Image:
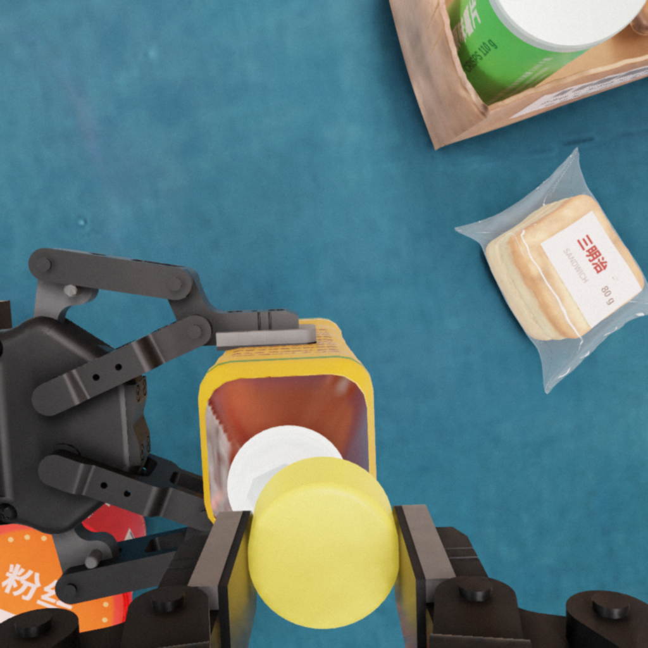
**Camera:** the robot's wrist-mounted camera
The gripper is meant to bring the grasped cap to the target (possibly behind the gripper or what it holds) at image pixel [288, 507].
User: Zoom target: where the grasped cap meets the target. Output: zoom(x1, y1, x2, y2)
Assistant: zoom(200, 388, 460, 648)
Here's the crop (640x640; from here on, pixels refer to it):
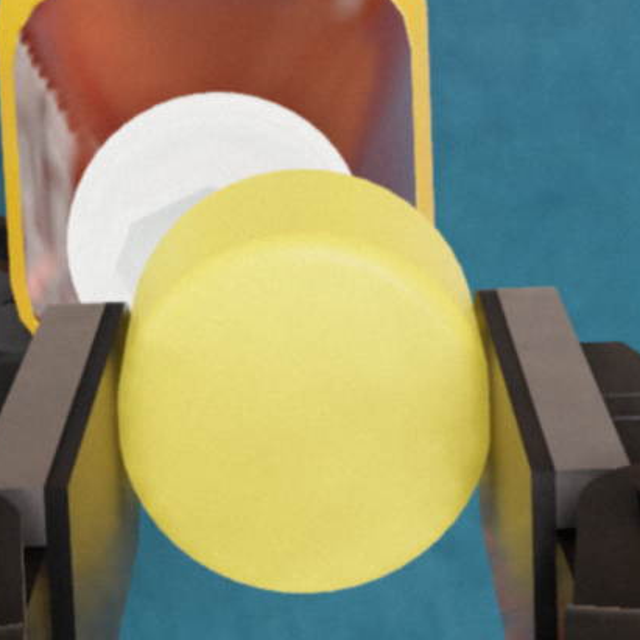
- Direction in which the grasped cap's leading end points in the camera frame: [-0.02, -0.13, 0.99]
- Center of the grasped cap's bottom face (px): (302, 335)
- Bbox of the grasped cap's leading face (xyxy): [129, 168, 473, 498]
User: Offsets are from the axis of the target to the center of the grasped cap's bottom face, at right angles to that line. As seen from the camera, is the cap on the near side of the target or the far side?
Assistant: near
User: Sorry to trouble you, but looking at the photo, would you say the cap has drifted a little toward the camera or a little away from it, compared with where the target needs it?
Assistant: toward
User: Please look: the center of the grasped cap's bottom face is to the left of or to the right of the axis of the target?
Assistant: Right
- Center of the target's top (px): (216, 295)
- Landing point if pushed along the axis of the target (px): (294, 263)
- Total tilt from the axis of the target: 2°
